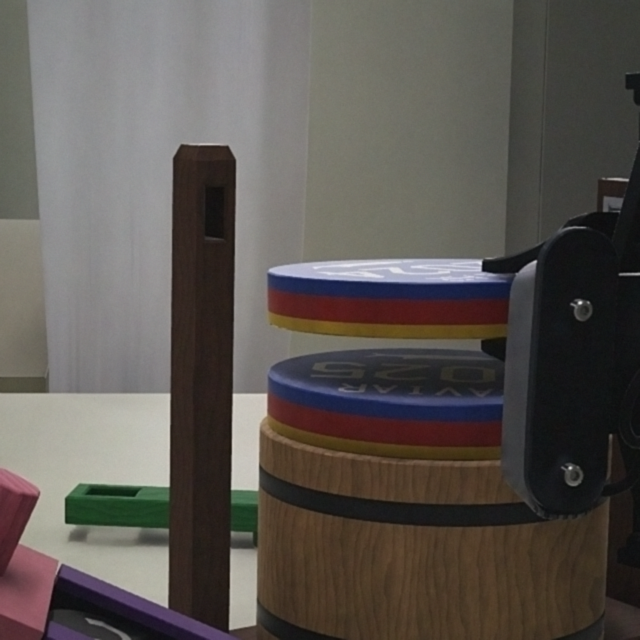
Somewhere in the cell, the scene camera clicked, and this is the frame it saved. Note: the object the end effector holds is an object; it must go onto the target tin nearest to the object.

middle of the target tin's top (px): [435, 373]
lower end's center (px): [433, 321]
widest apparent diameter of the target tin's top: 334 px
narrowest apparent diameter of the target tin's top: 56 px
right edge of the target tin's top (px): [604, 379]
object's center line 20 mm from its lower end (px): [433, 269]
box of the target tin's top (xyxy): [268, 348, 601, 404]
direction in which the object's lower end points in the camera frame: [0.00, 1.00, 0.10]
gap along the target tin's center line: 18.9 mm
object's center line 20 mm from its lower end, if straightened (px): [435, 269]
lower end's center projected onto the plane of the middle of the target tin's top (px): [431, 369]
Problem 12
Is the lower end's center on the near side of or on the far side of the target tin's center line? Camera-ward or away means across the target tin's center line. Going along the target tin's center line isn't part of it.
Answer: far side
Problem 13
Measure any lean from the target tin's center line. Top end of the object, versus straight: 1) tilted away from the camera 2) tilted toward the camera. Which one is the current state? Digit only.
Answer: 1
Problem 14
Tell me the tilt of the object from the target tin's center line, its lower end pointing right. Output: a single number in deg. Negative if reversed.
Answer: 2
